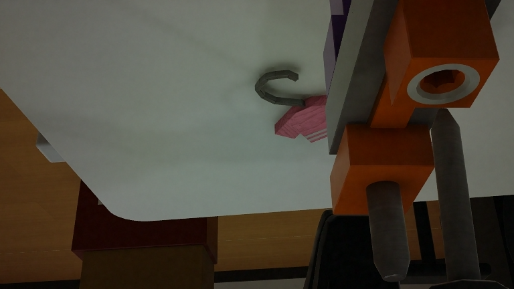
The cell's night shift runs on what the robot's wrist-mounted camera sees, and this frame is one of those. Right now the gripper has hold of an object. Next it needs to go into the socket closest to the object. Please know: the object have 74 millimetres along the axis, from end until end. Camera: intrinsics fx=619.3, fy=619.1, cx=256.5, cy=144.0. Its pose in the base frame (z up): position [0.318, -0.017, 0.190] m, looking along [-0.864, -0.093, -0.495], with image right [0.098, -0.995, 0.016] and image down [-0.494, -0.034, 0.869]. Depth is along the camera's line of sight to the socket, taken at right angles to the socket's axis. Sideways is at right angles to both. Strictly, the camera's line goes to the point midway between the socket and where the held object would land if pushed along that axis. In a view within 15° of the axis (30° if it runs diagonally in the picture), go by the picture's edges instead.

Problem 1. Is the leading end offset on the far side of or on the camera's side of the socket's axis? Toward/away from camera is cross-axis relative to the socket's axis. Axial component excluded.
far side
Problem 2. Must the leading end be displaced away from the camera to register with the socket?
no
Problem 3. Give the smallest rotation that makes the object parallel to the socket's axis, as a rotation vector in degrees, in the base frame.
[3, 1, 0]
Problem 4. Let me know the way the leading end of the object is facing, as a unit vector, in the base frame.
[0.01, -0.06, -1.00]
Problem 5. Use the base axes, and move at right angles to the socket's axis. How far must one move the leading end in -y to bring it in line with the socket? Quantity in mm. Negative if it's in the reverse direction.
-1
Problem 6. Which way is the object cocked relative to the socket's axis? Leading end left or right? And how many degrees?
right, 3 degrees
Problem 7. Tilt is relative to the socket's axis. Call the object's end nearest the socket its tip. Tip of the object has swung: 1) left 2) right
2
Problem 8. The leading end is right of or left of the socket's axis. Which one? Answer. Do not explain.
left
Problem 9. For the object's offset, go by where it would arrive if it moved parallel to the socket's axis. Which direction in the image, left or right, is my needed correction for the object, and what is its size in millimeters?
Right, 1 mm
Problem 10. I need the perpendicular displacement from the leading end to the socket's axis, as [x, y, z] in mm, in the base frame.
[5.2, 1.4, 0.0]
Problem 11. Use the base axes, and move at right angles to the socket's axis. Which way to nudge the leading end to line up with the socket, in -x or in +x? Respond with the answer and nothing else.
+x
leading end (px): (442, 109)
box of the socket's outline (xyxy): [418, 71, 467, 98]
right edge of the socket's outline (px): (467, 79)
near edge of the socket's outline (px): (440, 71)
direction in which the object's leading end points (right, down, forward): [0.04, -0.87, 0.49]
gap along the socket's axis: 3 mm
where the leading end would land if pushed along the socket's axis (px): (440, 99)
